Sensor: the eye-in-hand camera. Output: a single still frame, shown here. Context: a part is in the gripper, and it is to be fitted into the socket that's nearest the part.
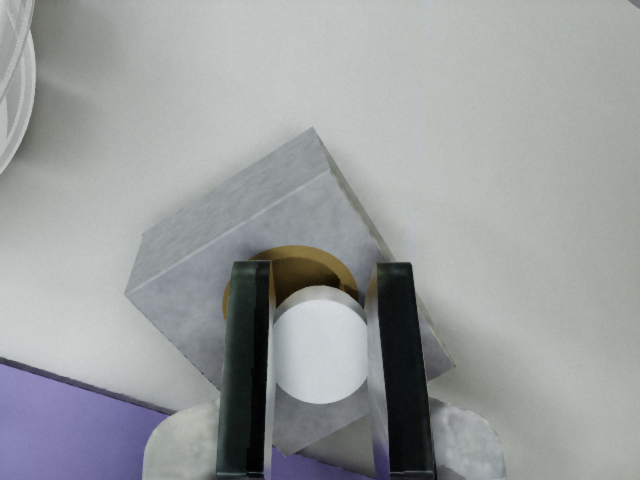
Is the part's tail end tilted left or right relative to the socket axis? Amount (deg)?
left, 4°
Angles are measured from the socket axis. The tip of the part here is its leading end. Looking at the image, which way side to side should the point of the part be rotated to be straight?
Left
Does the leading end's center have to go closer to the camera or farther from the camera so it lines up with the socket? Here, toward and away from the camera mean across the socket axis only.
closer
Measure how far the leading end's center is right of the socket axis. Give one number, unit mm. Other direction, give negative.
5.1
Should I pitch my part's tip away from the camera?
No.
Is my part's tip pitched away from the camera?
Yes.
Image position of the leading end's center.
(319, 331)
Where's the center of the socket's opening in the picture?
(291, 305)
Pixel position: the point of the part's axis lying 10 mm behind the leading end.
(320, 346)
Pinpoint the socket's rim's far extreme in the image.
(299, 347)
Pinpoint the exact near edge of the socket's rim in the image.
(282, 258)
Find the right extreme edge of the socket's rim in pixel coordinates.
(345, 294)
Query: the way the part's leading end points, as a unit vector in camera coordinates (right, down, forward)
[-0.01, -0.13, 0.99]
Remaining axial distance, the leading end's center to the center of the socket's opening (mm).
5.5 mm
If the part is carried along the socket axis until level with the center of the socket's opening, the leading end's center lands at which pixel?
(316, 316)
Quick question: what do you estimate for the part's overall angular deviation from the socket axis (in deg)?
22°
